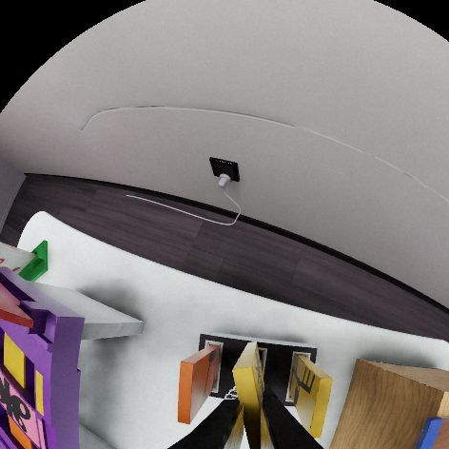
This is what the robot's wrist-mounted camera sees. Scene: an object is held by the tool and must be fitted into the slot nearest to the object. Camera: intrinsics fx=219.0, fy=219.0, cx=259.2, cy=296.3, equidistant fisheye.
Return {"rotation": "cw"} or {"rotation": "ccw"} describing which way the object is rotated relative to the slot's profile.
{"rotation": "ccw"}
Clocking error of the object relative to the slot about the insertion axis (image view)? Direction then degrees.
CCW 17 deg
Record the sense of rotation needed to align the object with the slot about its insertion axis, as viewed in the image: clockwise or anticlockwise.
clockwise
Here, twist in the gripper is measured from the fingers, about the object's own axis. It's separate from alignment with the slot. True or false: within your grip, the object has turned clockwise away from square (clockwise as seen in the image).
False
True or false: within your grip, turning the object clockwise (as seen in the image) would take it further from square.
False
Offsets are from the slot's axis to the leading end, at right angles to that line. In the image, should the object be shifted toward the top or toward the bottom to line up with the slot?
Toward the bottom
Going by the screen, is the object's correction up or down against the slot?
The correction is down on the screen.
